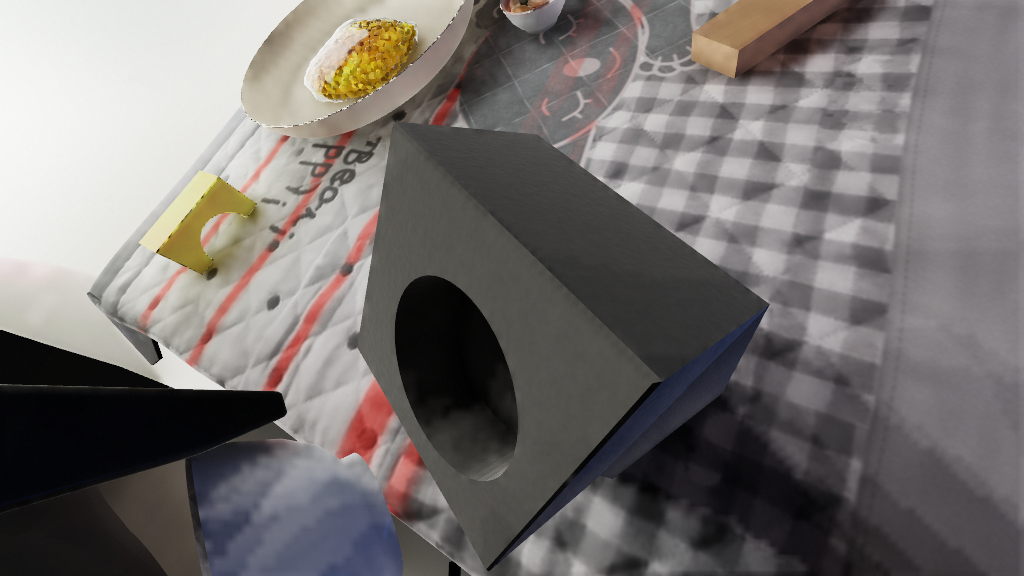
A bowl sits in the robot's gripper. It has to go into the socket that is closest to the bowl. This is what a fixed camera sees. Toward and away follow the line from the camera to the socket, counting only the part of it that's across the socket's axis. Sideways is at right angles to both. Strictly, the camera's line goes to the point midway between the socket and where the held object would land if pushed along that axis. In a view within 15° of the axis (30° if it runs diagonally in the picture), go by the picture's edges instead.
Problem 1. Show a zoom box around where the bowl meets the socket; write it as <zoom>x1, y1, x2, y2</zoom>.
<zoom>250, 136, 690, 576</zoom>
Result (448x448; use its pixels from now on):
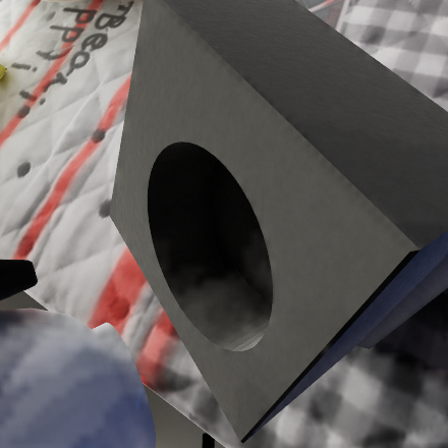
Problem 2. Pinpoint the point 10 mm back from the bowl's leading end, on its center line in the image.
x=60, y=422
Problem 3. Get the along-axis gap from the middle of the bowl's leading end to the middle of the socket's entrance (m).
0.0195
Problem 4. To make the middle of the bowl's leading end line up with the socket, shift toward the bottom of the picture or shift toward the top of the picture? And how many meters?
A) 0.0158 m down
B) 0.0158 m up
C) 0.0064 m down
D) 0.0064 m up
B
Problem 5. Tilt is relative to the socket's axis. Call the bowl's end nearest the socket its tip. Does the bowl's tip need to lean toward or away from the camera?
It needs to lean away from the camera.
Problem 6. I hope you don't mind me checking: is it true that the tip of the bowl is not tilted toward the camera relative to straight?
No
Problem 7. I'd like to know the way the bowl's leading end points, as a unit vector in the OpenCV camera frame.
[0.76, -0.21, 0.61]
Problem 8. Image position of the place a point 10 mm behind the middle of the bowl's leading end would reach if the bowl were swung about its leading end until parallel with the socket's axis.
x=60, y=423
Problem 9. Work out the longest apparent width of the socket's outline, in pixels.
219
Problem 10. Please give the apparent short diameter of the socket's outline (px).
107
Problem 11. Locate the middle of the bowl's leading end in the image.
x=126, y=384
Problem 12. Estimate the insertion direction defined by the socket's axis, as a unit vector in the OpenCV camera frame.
[0.73, -0.19, 0.66]
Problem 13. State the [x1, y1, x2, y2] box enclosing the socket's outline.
[147, 142, 272, 351]
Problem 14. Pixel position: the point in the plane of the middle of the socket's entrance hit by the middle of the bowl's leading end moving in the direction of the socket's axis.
x=222, y=327
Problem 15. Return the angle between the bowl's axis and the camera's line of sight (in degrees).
79
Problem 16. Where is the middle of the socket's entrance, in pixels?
x=198, y=246
